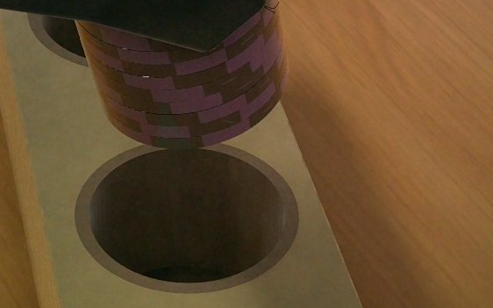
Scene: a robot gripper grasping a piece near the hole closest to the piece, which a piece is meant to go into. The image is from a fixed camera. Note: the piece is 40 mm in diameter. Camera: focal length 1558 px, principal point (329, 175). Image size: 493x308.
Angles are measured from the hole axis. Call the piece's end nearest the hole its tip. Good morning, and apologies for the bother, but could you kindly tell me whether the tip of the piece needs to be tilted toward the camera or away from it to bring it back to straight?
Toward

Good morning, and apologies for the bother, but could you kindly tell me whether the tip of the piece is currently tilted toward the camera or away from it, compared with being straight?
Away

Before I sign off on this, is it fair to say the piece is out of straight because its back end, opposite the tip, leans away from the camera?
No

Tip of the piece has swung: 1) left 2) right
2

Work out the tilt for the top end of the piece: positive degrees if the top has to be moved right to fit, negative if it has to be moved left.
+11°

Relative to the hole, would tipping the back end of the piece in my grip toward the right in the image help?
Yes
